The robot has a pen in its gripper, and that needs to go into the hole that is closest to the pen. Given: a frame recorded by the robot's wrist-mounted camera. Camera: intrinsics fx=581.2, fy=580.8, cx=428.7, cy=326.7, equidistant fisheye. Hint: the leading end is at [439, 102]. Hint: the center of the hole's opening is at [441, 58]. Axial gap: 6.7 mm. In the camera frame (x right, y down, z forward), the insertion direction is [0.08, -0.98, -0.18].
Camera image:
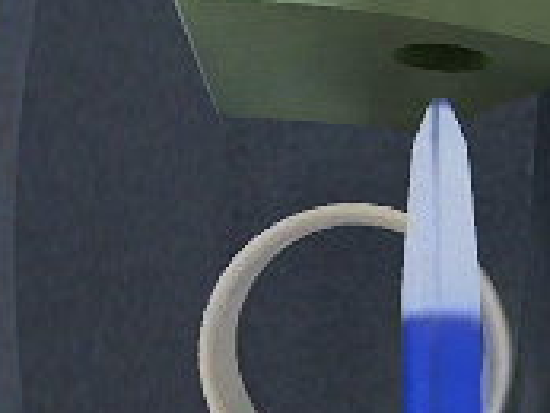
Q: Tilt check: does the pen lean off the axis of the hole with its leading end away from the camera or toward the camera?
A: away

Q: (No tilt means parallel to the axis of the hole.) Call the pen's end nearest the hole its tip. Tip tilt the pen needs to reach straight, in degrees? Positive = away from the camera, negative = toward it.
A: -17°

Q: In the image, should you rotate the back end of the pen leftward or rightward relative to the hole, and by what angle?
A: Leftward, 4°

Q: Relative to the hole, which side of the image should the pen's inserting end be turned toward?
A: Right

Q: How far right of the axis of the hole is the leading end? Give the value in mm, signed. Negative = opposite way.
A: +0.2

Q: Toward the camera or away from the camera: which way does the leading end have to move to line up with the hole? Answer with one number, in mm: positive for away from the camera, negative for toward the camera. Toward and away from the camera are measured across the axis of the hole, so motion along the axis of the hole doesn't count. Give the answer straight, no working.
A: -2.5

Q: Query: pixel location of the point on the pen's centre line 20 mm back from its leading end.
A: [440, 218]

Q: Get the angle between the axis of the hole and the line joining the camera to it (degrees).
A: 74 degrees

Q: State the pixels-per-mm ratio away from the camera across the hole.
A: 1.7

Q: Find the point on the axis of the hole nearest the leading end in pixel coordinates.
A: [438, 98]

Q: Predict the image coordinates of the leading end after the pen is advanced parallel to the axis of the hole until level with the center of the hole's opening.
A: [442, 63]

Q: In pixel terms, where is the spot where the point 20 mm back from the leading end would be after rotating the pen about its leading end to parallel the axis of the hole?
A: [430, 224]
